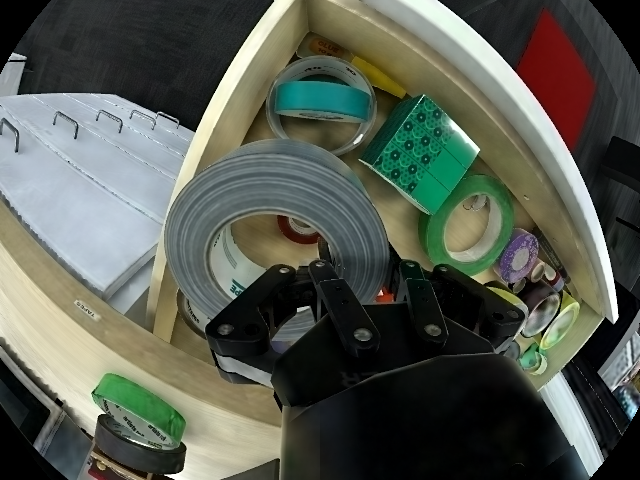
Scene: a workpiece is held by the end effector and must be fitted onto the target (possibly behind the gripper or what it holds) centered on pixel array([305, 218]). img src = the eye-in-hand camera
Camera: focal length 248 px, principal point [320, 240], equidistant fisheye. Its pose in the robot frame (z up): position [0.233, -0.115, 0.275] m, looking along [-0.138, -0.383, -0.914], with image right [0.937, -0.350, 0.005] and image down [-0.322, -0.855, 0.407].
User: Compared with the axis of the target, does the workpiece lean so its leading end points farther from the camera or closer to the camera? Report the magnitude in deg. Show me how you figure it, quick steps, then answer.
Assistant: If it were straight, the workpiece would be seen about 24° from end-on
It's seen about 30° from end-on
Its back end leans 30 - 24 = 6° farther from the camera, so its leading end points closer to the camera
Final answer: closer, 6°

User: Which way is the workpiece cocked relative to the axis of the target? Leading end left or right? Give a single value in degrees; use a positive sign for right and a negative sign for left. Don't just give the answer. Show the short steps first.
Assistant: Leading end at [280, 231]
30 mm back along its center line: [275, 254]
If it were straight, that would be at [273, 249]
The difference has a component of 2.6 px right
At about 1.54 px/mm, that's 2.6 / 1.54 = 1.7 mm
Its back end leans asin(1.7 / 30) = 3° that way, so its leading end points left
Final answer: -3

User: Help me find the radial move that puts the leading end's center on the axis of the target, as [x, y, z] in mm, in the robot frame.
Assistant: [14.1, -11.0, 0.0]

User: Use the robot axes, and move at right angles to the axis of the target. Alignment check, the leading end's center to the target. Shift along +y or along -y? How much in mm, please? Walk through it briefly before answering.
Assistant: Move right ≈ 17.9 mm, along [0.81, -0.59, 0.00]
Move farther from the camera ≈ 0.5 mm, along [-0.59, -0.81, 0.00]
y: 17.9 × -0.59 + 0.5 × -0.81 = -11.0 mm
Final answer: -y, 11.0 mm

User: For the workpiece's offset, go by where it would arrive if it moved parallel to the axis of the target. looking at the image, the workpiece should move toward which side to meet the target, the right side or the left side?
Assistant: the right side

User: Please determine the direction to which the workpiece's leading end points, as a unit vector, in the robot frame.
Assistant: [0.03, 0.13, -0.99]
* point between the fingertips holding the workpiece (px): [353, 250]
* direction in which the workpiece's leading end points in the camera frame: [-0.03, -0.52, 0.85]

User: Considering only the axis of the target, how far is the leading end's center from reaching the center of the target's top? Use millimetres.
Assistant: Can't tell exactly from this far: probably 31 to 55 mm. A closer look would help.
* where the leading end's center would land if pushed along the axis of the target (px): [287, 213]
